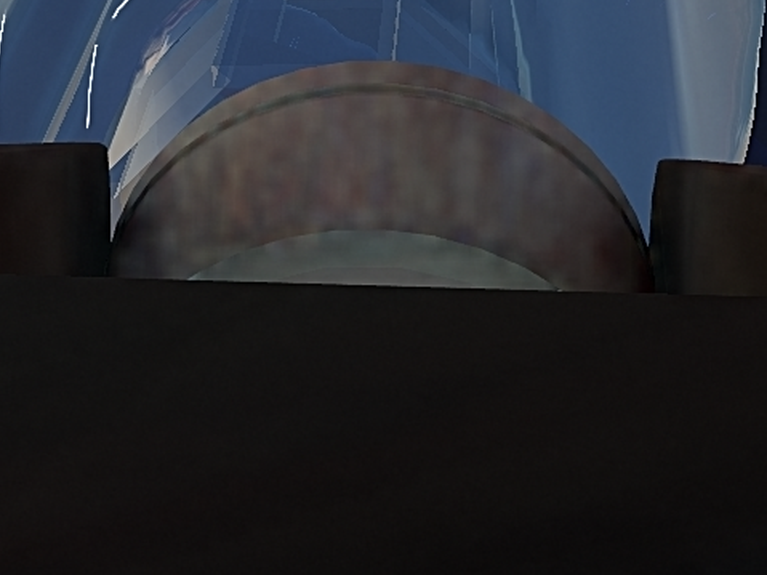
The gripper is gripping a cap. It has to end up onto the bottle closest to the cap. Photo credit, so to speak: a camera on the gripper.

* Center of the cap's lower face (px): (378, 308)
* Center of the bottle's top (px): (310, 262)
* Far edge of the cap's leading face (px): (347, 537)
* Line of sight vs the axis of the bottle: 25.8 deg
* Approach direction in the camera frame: [0.07, -0.34, 0.94]
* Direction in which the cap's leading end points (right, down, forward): [0.05, -0.39, 0.92]
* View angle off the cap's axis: 29.9 deg
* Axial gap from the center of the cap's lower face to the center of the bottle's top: 2.4 mm
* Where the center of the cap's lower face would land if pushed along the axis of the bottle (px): (380, 290)
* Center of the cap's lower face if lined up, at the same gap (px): (307, 280)

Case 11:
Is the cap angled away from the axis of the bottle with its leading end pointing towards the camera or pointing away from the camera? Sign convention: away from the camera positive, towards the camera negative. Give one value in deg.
-3.2

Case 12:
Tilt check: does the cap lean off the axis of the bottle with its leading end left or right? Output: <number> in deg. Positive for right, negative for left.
-1.5

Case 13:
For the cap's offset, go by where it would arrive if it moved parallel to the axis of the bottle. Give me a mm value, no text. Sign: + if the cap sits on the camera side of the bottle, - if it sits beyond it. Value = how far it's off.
-1.2

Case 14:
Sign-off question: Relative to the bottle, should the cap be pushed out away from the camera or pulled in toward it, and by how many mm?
In toward the camera, 1.2 mm
